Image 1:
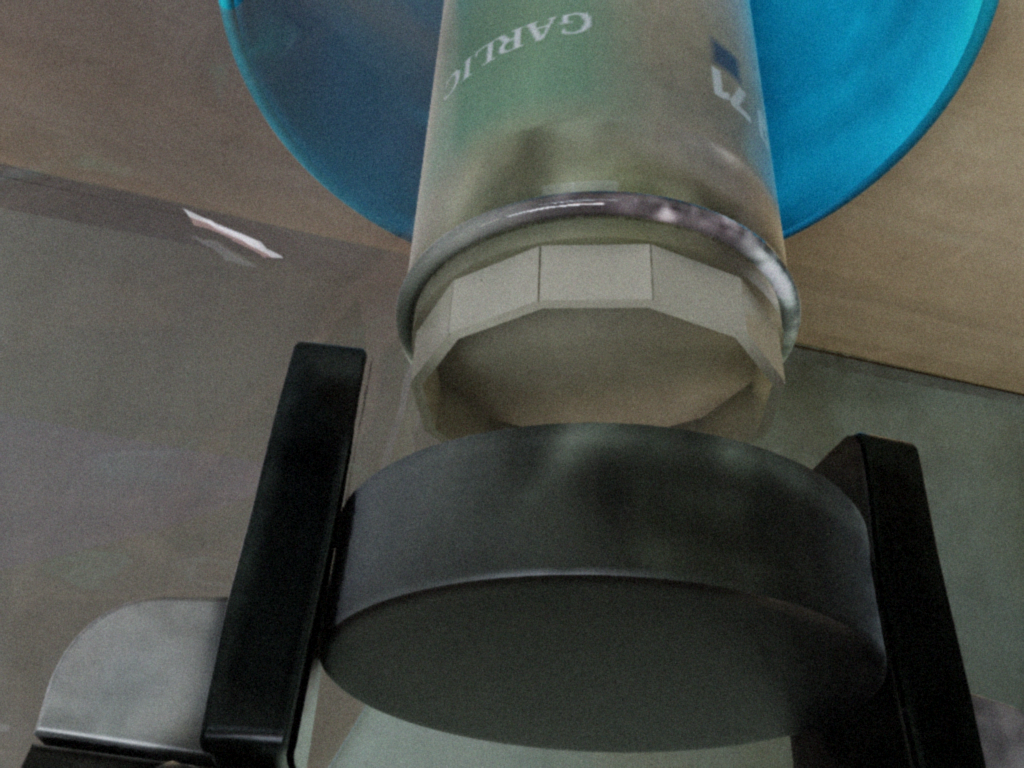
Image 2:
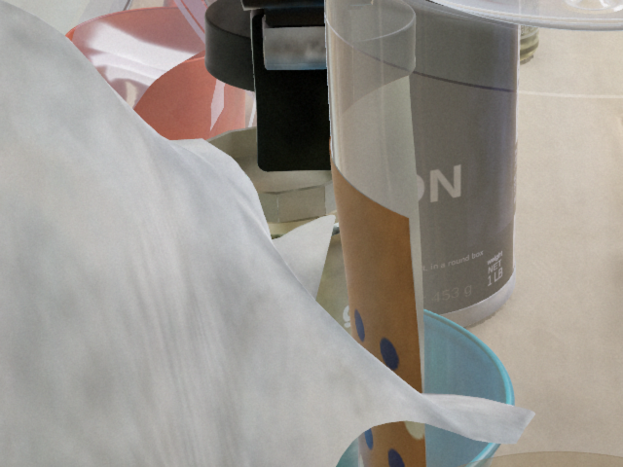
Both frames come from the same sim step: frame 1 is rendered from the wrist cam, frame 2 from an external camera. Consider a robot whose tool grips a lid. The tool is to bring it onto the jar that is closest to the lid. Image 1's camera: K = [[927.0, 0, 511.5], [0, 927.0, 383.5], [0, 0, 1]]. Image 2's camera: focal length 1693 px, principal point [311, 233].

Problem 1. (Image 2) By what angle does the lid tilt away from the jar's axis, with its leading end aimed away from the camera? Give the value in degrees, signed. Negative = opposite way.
-1
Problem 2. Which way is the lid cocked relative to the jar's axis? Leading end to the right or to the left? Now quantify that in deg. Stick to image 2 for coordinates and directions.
2° left
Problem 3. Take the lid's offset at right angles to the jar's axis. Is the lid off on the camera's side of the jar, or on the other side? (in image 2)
the other side
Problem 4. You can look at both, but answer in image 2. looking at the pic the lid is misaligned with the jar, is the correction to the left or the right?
to the left
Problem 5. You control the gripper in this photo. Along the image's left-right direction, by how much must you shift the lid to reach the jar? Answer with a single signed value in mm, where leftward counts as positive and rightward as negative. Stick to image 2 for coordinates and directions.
+10 mm
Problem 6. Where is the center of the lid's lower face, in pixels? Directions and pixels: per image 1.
[595, 558]
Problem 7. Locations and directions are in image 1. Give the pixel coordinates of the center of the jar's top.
[594, 408]
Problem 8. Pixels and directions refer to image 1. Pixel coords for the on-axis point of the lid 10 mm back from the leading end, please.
[595, 660]
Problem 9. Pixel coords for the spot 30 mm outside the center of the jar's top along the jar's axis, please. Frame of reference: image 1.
[595, 661]
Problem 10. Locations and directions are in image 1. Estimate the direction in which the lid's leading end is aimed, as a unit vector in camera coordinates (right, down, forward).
[0.05, -0.82, 0.57]
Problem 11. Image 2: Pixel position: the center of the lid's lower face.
[310, 62]
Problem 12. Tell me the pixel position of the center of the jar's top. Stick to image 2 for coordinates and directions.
[274, 157]
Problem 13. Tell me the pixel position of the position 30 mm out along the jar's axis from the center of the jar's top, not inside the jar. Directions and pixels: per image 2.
[268, 39]
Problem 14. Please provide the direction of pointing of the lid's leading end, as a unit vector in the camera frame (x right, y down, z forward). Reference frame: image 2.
[-0.01, 0.91, 0.41]
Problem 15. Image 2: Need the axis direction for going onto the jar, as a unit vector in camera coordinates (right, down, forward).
[0.04, 0.90, 0.43]
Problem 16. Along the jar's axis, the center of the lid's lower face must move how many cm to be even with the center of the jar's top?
2.3 cm
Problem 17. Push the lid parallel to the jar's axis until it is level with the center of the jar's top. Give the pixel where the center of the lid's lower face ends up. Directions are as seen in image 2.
[313, 151]
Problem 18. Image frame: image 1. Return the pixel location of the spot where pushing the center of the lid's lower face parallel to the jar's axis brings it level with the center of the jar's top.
[594, 362]
